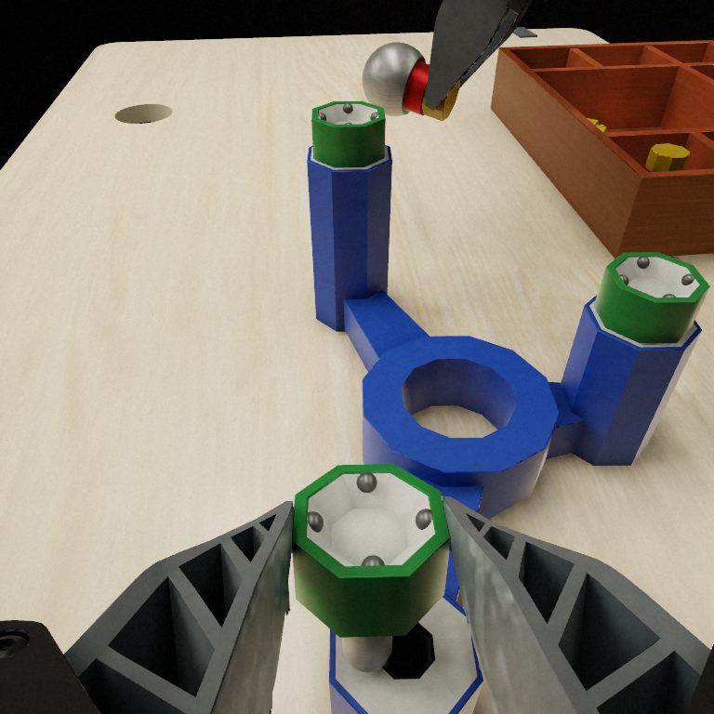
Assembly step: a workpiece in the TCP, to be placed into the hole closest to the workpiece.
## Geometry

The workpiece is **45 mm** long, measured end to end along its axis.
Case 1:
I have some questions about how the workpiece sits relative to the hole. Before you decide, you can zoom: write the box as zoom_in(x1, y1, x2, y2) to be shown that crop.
zoom_in(240, 494, 460, 714)
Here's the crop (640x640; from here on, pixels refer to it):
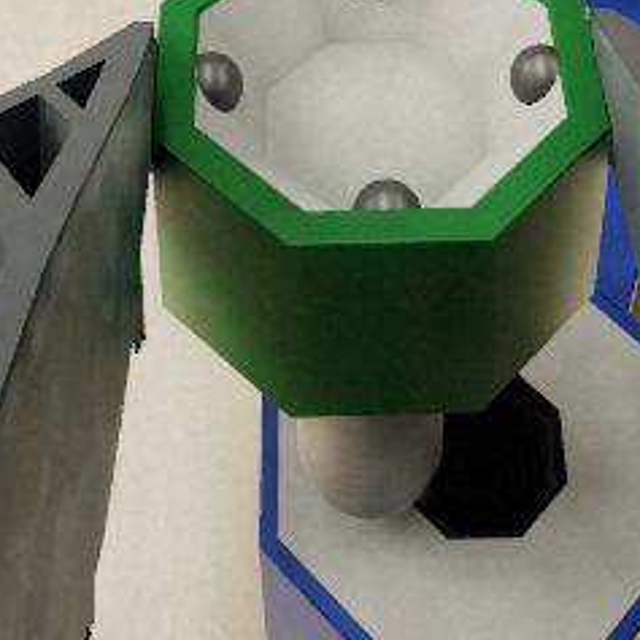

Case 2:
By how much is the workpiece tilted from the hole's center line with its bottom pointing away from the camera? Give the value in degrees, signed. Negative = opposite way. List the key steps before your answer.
If it were straight, the workpiece would be seen about 23° from end-on
It's seen about 33° from end-on
Its top leans 33 - 23 = 10° farther from the camera, so its bottom points closer to the camera
Final answer: -10

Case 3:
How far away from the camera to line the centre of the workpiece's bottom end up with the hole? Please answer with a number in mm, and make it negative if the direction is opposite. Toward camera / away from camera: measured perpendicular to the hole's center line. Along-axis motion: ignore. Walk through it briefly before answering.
Bottom at [369, 464], hole at [477, 448]
Gap along the axis ≈ 3.0 mm
Pushed straight in, it lands at [369, 480]
Its miss has a component of 43.6 px closer to the camera
Scale that way ≈ 12.42 px/mm
Offset = 43.6 / 12.42 = 3.5 mm
Final answer: +3.5

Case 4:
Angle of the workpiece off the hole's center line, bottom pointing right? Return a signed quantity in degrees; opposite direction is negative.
+1

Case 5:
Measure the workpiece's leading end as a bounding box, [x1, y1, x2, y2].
[304, 405, 434, 526]

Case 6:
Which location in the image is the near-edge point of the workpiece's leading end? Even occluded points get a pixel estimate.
[363, 526]

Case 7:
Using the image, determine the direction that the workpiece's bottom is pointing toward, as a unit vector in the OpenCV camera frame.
[0.00, 0.86, 0.51]

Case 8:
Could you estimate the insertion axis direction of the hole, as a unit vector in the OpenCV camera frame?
[0.00, 0.75, 0.66]

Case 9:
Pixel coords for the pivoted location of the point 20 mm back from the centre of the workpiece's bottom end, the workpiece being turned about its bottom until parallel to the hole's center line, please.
[372, 346]
